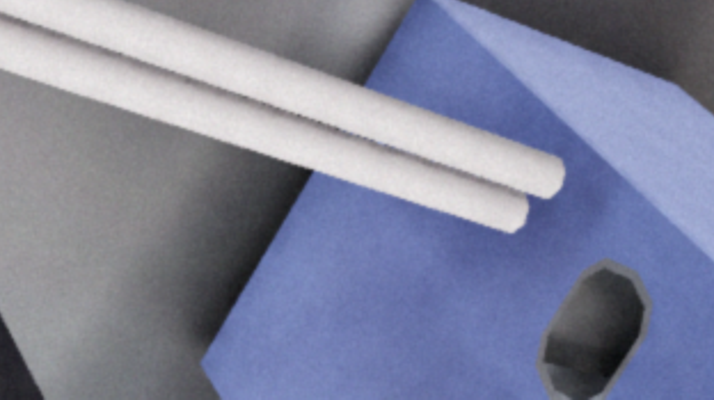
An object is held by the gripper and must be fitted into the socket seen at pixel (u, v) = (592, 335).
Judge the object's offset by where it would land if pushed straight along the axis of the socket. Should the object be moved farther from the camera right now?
No

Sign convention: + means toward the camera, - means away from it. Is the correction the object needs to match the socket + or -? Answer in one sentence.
The correction is +.

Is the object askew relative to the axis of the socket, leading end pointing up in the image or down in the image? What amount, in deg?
1.3 degrees down

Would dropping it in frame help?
Yes

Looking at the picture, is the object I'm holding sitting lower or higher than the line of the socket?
higher

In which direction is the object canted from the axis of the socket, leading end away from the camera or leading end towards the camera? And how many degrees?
3.0 degrees towards
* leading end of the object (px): (536, 196)
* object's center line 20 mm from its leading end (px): (310, 118)
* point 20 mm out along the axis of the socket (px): (382, 281)
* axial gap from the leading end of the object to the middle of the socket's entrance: 7.0 mm
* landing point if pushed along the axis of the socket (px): (604, 217)
